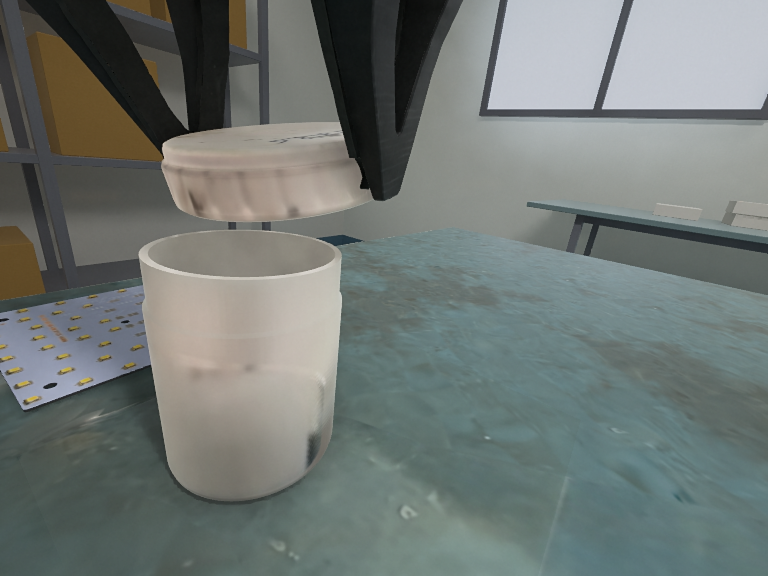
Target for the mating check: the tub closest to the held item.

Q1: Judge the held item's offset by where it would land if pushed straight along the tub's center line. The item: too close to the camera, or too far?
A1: Too far
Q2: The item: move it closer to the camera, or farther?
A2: Closer
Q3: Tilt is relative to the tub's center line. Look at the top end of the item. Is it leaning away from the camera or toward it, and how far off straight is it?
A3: Toward the camera, 8 degrees
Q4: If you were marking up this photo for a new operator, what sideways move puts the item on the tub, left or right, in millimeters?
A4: Left, 11.5 mm
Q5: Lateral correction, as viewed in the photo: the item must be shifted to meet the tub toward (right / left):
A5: Left
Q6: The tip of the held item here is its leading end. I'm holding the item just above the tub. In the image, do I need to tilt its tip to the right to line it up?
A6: No
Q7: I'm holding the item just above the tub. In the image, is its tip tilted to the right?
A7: Yes
